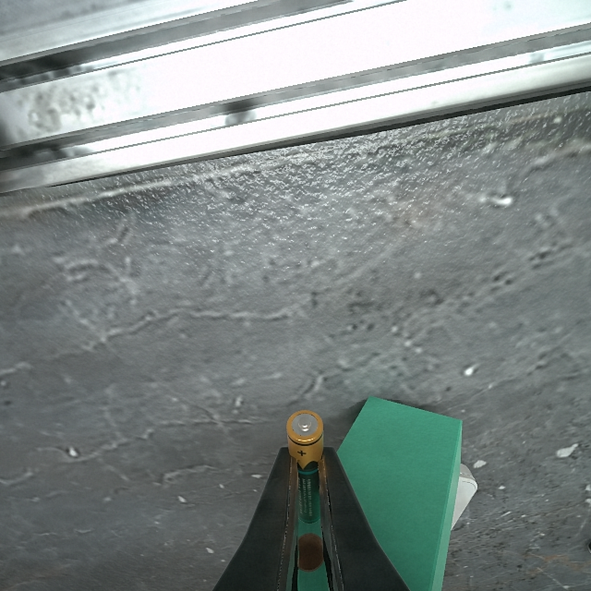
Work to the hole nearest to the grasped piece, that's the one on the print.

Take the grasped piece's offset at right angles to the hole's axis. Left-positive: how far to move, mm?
3 mm
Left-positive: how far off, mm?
-3 mm
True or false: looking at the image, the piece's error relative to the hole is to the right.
True
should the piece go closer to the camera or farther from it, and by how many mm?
closer to the camera, 4 mm
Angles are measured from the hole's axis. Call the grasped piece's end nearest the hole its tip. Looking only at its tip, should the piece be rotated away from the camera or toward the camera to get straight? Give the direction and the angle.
Toward the camera, 10.1°
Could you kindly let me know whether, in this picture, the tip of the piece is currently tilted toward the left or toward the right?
The tip is tilted toward the left.
